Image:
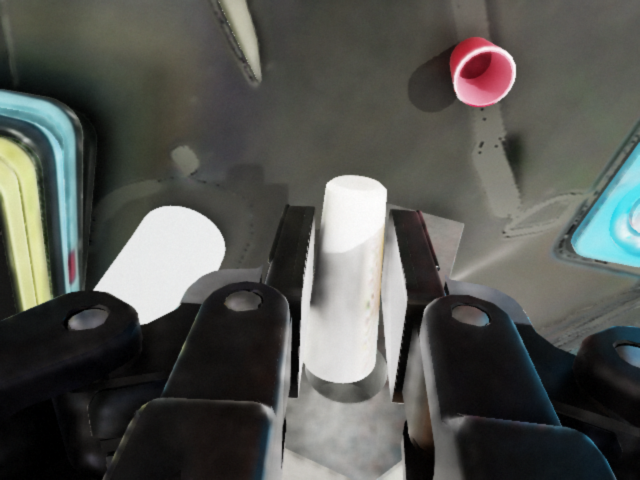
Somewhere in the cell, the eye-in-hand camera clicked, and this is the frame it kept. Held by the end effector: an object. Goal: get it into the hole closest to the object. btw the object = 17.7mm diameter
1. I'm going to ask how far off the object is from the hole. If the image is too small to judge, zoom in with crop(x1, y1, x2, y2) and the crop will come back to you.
crop(120, 130, 450, 460)
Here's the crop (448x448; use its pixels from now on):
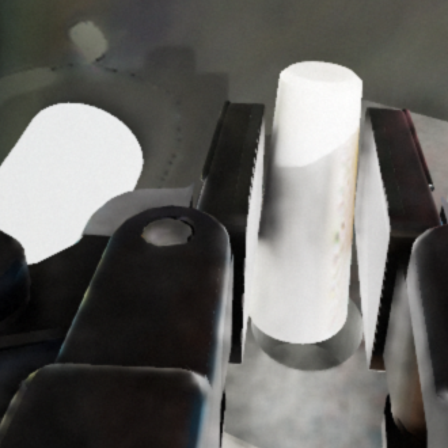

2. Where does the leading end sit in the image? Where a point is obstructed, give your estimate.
x=296, y=310

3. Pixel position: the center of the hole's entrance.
x=307, y=322

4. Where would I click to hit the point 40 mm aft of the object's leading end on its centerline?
x=318, y=100

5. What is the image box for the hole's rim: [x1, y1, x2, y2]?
[251, 279, 362, 371]

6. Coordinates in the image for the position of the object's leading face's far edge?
x=300, y=280

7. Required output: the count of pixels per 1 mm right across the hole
5.4

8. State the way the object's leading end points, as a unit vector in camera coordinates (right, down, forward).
[-0.07, 0.90, 0.42]

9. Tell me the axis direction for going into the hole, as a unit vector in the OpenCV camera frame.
[-0.04, 0.80, 0.60]

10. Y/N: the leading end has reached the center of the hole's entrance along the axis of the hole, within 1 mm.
No

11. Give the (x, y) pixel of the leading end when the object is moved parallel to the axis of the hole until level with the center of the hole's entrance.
x=294, y=330

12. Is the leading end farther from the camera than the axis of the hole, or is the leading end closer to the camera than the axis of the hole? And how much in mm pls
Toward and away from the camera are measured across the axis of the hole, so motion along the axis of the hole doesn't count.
Closer, 2.3 mm

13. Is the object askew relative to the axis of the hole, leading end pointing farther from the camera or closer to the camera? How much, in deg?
Closer, 12°
